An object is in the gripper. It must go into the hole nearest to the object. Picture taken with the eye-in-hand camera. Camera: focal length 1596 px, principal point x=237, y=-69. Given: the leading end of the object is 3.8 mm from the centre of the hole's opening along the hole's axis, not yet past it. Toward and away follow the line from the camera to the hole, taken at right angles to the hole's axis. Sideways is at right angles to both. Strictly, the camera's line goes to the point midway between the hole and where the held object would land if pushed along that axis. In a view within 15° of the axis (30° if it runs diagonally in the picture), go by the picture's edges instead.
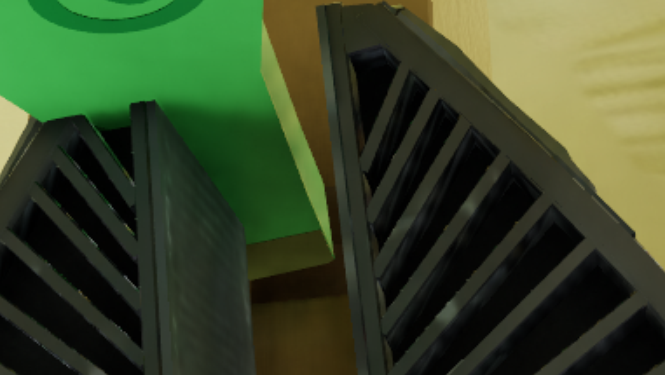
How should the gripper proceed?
Tilt the object's back end 4° to the left and 8° further from the camera, pivoting on its leading end. Twist it 7° clockwise, as seen from its back end. Shift the object 2.3 mm to the right. Then slide it straight in.
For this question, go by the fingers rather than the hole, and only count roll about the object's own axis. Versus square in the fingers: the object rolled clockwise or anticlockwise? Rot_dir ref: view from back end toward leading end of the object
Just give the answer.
Anticlockwise
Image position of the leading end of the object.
x=258, y=243
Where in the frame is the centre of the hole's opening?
x=292, y=244
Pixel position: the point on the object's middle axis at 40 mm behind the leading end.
x=152, y=41
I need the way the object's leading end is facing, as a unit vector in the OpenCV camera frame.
[0.20, 0.51, 0.84]
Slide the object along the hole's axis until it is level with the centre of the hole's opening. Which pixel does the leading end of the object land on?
x=272, y=260
